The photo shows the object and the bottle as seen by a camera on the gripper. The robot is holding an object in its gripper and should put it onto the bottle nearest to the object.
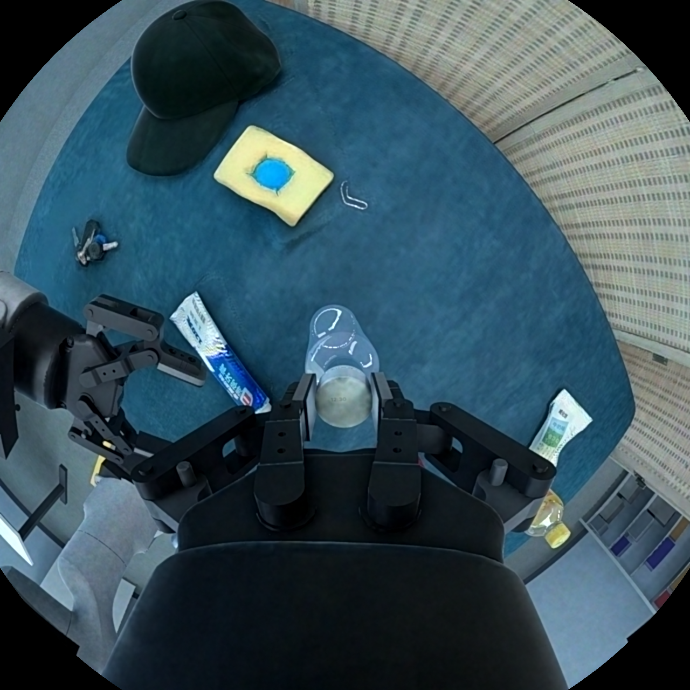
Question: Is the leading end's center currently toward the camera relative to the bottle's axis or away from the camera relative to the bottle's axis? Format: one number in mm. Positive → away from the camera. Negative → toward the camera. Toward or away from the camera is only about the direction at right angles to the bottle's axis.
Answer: -2.6
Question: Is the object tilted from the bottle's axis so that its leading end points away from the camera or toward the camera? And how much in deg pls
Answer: 0°
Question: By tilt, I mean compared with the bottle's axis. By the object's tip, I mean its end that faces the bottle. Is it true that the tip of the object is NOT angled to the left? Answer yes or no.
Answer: yes
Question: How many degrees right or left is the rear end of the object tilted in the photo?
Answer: 5° left.
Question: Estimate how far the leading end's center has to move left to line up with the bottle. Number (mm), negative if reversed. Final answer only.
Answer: -1.7
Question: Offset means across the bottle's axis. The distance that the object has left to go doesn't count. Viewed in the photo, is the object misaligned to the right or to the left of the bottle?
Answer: Left
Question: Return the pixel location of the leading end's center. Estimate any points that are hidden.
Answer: (343, 390)
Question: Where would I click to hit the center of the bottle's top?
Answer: (345, 382)
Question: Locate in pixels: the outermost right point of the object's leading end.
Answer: (370, 386)
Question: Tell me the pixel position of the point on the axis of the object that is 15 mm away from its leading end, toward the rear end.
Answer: (343, 402)
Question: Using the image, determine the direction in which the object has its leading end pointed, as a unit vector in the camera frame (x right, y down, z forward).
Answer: [0.01, -0.29, 0.96]
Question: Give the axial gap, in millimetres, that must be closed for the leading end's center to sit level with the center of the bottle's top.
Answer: 15.8 mm
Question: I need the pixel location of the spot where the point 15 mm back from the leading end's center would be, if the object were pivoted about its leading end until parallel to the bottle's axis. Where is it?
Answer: (345, 401)
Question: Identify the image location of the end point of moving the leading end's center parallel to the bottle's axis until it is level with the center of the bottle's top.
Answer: (342, 379)
